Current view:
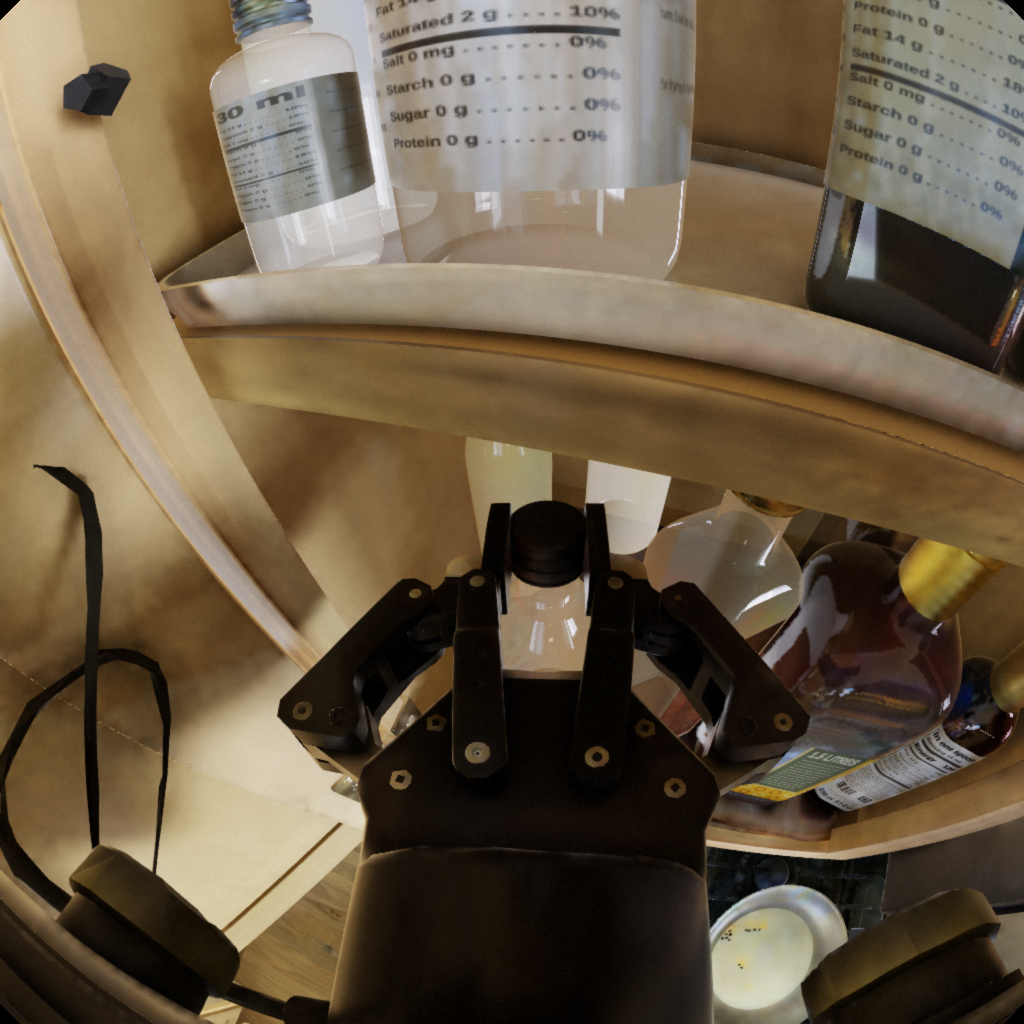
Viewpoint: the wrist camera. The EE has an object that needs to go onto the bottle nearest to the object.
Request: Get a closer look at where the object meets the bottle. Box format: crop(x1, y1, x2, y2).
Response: crop(490, 500, 600, 610)
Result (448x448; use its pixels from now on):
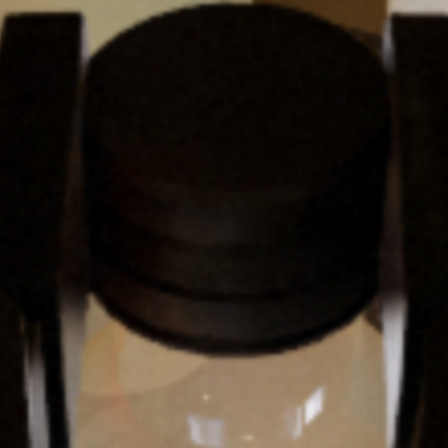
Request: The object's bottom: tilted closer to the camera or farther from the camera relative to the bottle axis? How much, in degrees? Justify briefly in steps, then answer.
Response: If it were straight, the object would be seen about 35° from end-on
It's seen about 48° from end-on
Its tail end leans 48 - 35 = 13° farther from the camera, so its bottom points closer to the camera
So: Closer, 13 deg
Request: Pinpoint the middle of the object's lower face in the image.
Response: [235, 249]
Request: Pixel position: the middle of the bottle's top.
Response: [238, 275]
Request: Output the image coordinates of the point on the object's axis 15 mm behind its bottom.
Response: [235, 124]
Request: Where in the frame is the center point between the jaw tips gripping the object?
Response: [236, 98]
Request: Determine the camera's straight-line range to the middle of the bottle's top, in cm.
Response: 19.4 cm
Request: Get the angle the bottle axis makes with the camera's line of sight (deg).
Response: 34 deg
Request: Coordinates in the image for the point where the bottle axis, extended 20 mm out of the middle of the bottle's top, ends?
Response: [238, 148]
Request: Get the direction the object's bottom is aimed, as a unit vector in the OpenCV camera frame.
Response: [0.05, 0.81, 0.59]
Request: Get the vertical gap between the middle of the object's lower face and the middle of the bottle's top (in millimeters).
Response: 5.0 mm
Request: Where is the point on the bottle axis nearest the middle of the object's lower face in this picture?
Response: [238, 245]
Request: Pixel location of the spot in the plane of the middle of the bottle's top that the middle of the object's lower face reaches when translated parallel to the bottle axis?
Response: [235, 278]
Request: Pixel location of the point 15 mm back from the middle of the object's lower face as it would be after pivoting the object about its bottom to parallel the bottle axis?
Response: [235, 152]
